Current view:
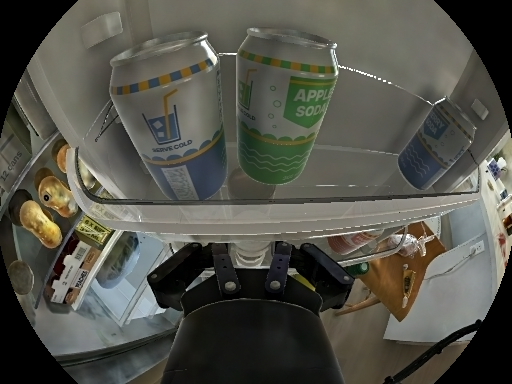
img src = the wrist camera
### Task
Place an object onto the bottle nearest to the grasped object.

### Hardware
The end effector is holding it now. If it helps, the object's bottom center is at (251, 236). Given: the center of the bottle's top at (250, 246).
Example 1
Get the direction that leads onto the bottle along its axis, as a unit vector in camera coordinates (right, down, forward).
[-0.06, 0.54, 0.84]
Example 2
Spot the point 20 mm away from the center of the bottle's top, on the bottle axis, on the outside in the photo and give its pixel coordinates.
(251, 242)
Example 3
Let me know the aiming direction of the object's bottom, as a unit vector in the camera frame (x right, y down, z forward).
[-0.04, 0.55, 0.83]
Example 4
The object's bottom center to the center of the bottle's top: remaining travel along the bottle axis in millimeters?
Hard to tell at this size: probably 36 to 61 mm. A closer look would help.
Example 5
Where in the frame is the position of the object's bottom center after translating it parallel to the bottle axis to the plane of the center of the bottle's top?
(250, 248)
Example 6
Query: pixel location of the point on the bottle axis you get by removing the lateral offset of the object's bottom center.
(252, 234)
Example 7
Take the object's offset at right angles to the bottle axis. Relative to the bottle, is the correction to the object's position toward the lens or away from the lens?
Away from the lens
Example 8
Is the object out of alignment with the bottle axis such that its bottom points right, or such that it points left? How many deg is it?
right, 1 degree
